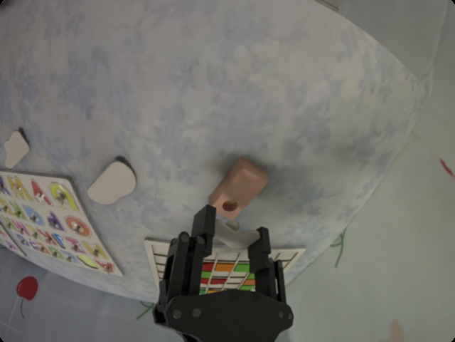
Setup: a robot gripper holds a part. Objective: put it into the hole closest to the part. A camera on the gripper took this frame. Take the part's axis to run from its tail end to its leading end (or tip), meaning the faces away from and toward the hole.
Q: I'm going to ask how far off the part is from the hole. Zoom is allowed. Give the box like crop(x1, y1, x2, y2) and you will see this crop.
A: crop(180, 170, 280, 270)
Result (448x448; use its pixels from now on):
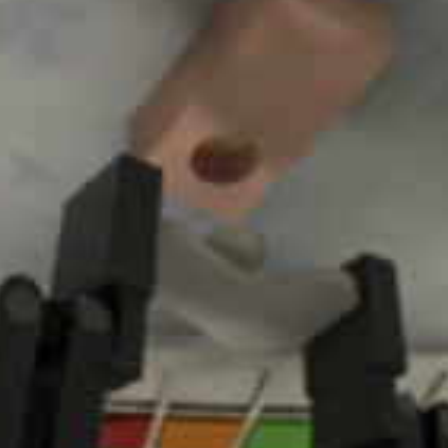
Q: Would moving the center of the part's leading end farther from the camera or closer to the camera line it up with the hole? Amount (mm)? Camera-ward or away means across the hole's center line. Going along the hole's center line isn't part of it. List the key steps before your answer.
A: Leading end at [230, 237], hole at [224, 160]
Gap along the axis ≈ 22.8 mm
Pushed straight in, it lands at [221, 147]
Its miss has a component of 13.4 px closer to the camera
Scale that way ≈ 3.55 px/mm
Offset = 13.4 / 3.55 = 3.8 mm
=> farther, 3.8 mm
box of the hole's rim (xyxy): [189, 135, 259, 184]
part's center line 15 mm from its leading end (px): [238, 307]
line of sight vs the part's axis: 51°
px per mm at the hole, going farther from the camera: 3.5
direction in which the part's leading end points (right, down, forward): [-0.07, -0.58, 0.81]
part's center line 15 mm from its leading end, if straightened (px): [237, 307]
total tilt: 1°
